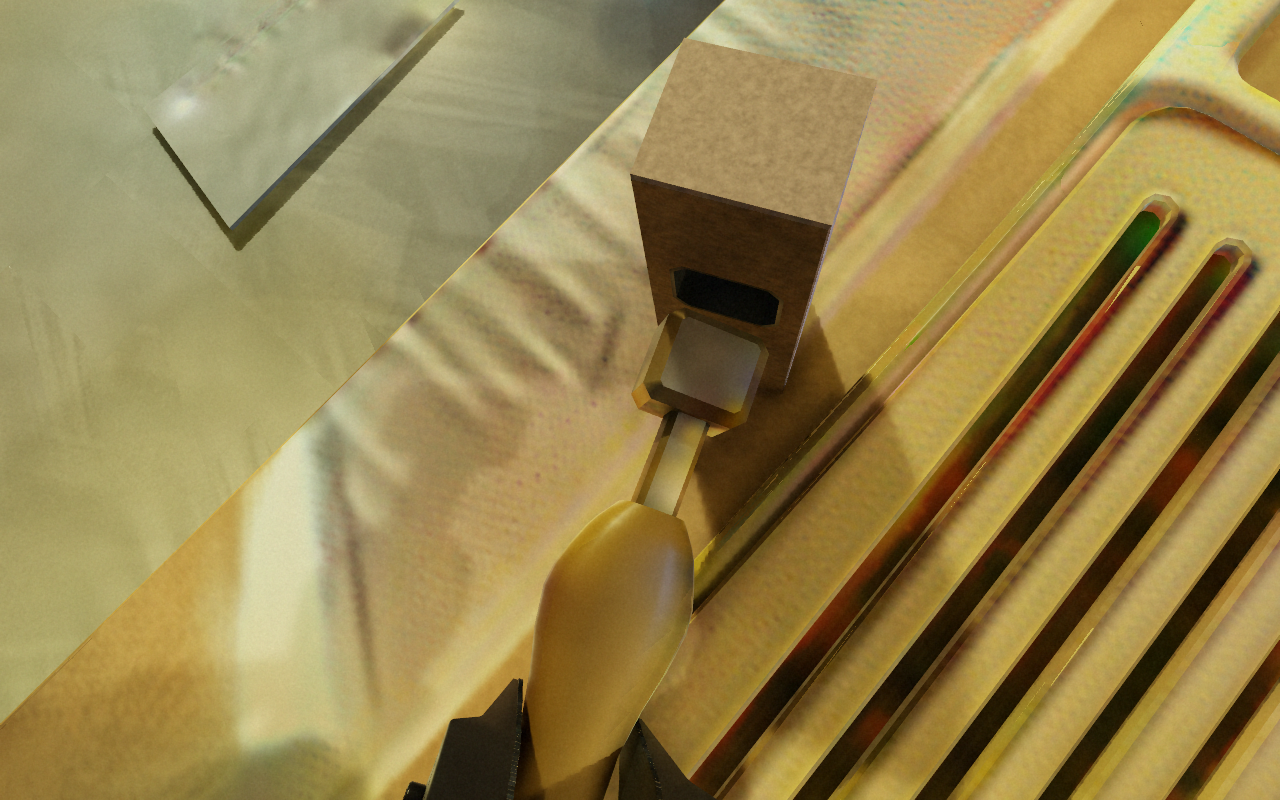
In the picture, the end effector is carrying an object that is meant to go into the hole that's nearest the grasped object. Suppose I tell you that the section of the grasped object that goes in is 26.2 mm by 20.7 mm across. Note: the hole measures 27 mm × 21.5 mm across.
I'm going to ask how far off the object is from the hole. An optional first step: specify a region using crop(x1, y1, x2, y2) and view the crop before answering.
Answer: crop(430, 130, 1030, 730)
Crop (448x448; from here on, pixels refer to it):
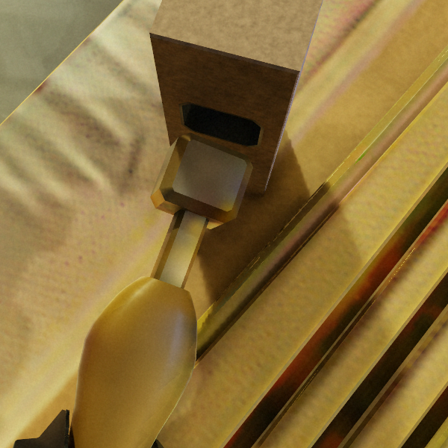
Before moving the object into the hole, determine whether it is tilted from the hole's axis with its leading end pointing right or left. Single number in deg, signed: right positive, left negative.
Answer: -1
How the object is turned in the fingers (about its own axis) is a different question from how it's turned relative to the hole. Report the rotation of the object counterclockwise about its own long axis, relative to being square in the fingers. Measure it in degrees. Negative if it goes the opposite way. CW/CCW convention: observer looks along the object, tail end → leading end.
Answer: -1
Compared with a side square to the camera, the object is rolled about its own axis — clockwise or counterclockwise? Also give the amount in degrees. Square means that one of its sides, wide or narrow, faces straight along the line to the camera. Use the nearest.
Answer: 12° clockwise
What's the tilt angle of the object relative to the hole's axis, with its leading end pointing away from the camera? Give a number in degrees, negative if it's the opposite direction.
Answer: -1
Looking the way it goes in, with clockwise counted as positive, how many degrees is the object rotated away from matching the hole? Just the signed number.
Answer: +18
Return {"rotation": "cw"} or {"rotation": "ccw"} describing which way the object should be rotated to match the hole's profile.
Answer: {"rotation": "ccw"}
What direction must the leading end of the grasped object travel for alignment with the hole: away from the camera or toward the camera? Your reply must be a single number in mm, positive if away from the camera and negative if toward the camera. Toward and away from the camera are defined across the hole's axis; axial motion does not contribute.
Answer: 4.8
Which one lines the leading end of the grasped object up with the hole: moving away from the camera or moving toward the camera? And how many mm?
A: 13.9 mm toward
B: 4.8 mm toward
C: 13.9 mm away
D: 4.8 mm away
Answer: D
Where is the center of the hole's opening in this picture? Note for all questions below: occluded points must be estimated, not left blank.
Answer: (220, 125)
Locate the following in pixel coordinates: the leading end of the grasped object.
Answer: (212, 149)
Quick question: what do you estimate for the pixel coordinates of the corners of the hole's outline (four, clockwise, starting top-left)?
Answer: (181, 101), (261, 123), (256, 148), (184, 128)
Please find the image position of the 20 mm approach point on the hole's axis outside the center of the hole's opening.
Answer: (202, 178)
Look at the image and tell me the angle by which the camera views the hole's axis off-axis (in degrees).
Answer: 67
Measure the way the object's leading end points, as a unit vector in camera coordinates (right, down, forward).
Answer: [0.32, -0.92, 0.23]
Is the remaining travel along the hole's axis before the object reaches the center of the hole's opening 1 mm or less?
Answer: no
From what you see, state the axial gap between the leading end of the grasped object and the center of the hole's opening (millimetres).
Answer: 11.0
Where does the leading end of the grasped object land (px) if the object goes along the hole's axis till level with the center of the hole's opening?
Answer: (222, 120)
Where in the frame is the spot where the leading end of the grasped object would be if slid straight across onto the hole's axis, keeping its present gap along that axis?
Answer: (210, 154)
